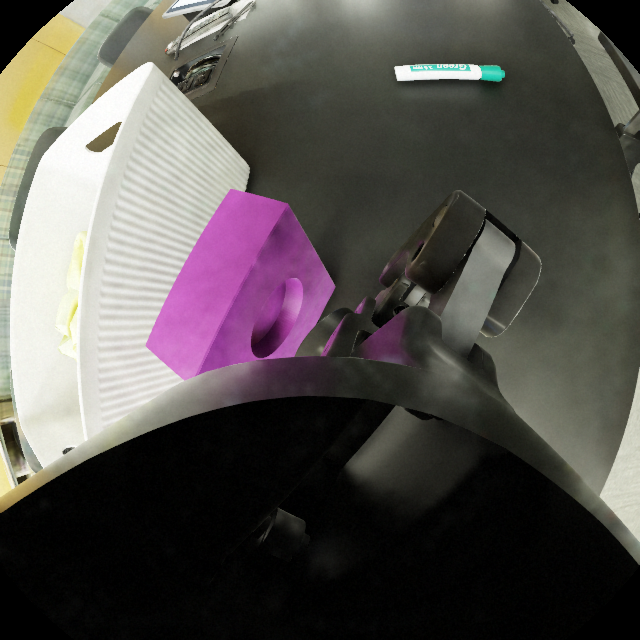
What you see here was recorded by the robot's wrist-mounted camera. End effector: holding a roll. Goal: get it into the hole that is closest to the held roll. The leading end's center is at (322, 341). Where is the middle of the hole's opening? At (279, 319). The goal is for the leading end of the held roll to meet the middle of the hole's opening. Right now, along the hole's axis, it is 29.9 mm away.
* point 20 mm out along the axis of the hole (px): (307, 334)
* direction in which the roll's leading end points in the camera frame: [-0.70, -0.59, 0.41]
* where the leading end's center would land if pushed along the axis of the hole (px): (279, 318)
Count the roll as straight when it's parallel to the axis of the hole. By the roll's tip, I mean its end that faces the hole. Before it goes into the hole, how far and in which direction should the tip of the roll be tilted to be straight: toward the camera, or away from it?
7° toward the camera
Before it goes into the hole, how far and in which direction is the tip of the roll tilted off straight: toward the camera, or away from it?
7° away from the camera
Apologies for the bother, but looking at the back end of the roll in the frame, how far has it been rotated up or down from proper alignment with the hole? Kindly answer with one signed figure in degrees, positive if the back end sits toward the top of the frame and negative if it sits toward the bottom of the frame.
-13°
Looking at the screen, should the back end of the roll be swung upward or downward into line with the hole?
upward
